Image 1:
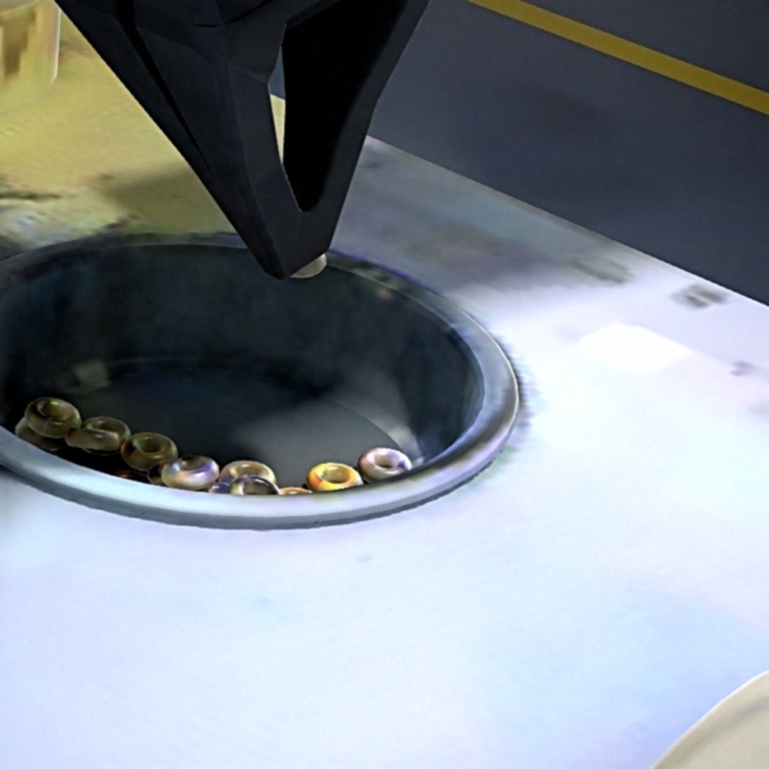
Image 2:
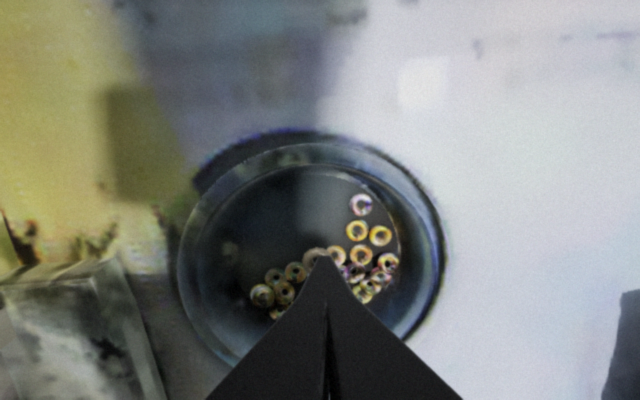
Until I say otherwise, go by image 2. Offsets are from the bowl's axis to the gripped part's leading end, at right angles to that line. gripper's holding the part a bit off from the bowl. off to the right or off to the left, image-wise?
to the right
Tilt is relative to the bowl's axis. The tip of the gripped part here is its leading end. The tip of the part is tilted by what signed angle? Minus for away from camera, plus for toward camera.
+2°
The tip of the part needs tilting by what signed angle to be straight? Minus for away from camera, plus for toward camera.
-2°
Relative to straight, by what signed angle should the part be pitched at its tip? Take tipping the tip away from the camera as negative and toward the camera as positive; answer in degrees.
-2°
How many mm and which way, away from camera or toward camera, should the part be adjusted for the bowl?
18.4 mm away from the camera.
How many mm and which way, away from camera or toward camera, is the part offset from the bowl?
18.4 mm toward the camera.
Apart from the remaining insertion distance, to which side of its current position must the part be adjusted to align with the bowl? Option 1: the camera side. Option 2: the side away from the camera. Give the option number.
2
